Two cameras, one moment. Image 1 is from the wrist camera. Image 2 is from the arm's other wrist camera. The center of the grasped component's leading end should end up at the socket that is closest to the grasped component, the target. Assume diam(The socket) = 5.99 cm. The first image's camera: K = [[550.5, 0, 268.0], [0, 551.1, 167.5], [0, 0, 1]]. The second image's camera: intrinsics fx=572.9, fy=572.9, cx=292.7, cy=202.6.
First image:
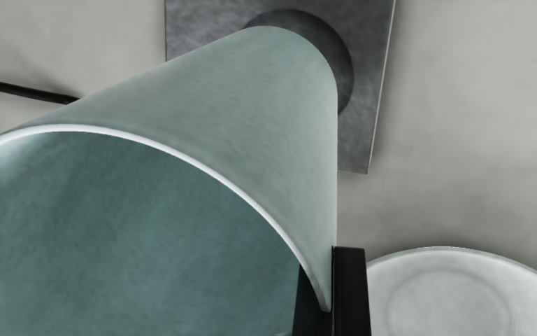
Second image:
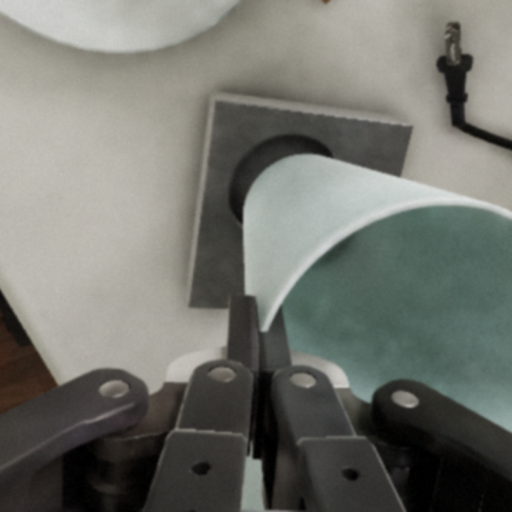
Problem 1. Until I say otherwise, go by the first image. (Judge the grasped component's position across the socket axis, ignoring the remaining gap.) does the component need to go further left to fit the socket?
no
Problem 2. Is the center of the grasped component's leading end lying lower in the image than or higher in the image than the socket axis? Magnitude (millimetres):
Higher, 0.2 mm
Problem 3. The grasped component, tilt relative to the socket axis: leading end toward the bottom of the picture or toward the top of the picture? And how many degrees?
Up, 4.7°
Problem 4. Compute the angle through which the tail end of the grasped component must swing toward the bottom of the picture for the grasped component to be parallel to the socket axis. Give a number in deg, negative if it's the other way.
-4.7
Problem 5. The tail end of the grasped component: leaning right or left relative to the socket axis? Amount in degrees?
Right, 1.1°
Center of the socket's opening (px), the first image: (286, 76)
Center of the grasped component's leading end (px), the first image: (269, 92)
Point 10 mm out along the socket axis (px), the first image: (281, 82)
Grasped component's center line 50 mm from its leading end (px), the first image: (234, 147)
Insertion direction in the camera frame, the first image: [0.26, -0.40, 0.88]
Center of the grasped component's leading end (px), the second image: (302, 212)
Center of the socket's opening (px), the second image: (287, 191)
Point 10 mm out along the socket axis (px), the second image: (292, 199)
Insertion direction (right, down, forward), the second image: [-0.23, -0.36, 0.90]
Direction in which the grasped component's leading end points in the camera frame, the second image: [-0.22, -0.29, 0.93]
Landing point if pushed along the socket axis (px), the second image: (289, 192)
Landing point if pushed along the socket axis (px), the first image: (284, 76)
